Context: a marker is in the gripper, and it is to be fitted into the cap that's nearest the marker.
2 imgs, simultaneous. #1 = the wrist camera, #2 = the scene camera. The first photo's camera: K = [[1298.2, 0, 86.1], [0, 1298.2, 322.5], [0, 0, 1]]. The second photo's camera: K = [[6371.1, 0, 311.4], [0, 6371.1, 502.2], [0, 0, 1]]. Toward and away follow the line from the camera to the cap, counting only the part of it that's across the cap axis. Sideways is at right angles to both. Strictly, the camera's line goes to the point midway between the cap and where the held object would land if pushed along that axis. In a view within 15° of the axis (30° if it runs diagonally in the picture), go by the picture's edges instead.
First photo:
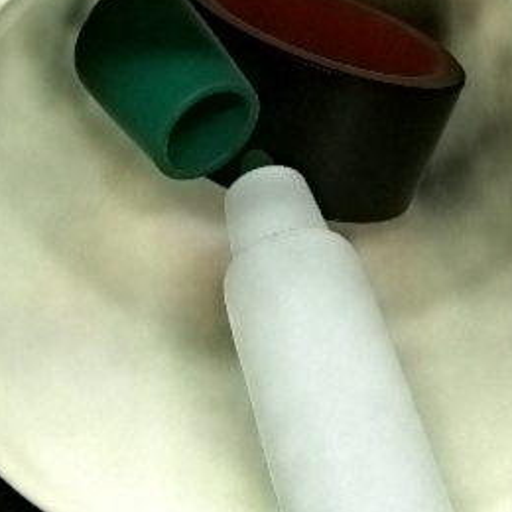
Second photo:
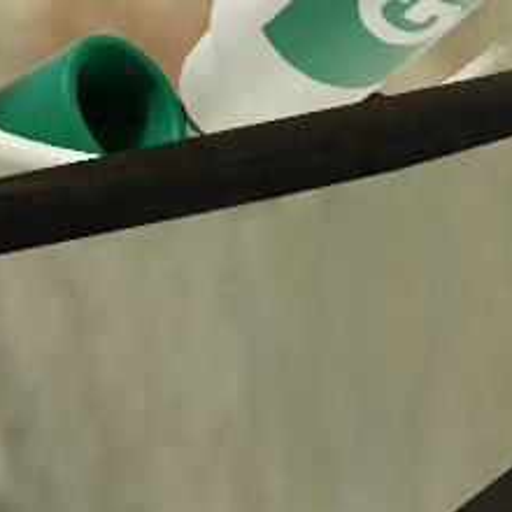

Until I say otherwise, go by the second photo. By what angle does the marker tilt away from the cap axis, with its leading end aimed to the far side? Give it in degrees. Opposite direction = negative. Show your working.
If it were straight, the marker would be seen about 50° from end-on
It's seen about 33° from end-on
Its tail end leans 50 - 33 = 17° to the near side, so its leading end points to the far side
Final answer: +17
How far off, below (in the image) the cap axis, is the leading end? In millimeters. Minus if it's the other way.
+4.7
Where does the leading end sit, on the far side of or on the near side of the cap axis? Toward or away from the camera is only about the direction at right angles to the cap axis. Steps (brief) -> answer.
The second photo: leading end at (200, 120), cap at (127, 109)
The first photo: leading end at (253, 157), cap at (209, 133)
Let g be the gap along the axis, d the offset away from the second photo's camera, and s the offset downward in the second photo
s ≈ 4.7 mm
In the second photo it looks 5.4 mm out along the axis: 0.76 g + 0.65 d = 5.4
In the first photo it looks 2.7 mm across the axis (right is positive): 0.96 d - 0.29 s = 2.7
Solving: g = 3.5 mm, d = 4.2 mm
Final answer: far side
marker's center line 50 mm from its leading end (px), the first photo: (350, 468)
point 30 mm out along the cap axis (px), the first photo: (329, 289)
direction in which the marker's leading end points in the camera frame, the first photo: [-0.14, -0.77, 0.62]
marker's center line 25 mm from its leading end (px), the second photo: (307, 25)
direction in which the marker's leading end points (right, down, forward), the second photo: [-0.42, 0.31, 0.85]
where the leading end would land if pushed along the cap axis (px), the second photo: (177, 134)
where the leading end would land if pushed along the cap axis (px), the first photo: (240, 141)
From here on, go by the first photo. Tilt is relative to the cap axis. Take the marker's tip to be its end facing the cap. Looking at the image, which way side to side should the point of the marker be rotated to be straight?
Left
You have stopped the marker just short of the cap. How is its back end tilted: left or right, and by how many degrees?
Left, 15°
